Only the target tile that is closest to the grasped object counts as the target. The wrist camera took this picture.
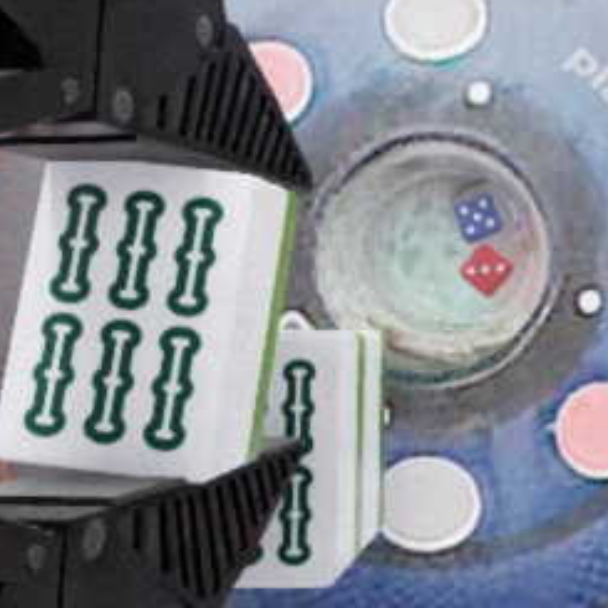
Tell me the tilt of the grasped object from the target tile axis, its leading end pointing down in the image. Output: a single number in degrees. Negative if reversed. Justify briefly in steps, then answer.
Leading end at [186, 313]
20 mm back along its center line: [138, 314]
If it were straight, that would be at [137, 315]
The difference has a component of 1.2 px up in the image
At about 6.04 px/mm, that's 1.2 / 6.04 = 0.2 mm
Its rear end leans asin(0.2 / 20) = 1° that way, so its leading end points down in the image
So: +1

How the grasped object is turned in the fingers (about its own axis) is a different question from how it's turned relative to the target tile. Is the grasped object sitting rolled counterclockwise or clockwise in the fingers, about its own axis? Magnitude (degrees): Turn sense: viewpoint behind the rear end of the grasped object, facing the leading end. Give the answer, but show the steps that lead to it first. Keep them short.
Across its leading end, its midline runs from [162, 451] to [209, 182]
Square in the fingers, that would run from [178, 452] to [193, 181]
So it's rolled about 7° clockwise
So: 7 deg clockwise

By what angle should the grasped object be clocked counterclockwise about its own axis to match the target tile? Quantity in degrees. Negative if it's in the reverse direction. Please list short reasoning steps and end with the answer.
Across its leading end, its midline runs from [162, 451] to [209, 182]
Matched to the target tile, that would run from [179, 452] to [193, 181]
So it's rolled about 7° clockwise
So: +7
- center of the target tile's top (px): [248, 461]
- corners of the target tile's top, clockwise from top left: [166, 337], [340, 335], [334, 590], [154, 591]
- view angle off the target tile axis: 20 deg
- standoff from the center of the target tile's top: 20.5 mm
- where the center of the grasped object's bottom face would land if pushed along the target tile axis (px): [226, 312]
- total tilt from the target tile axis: 1 deg
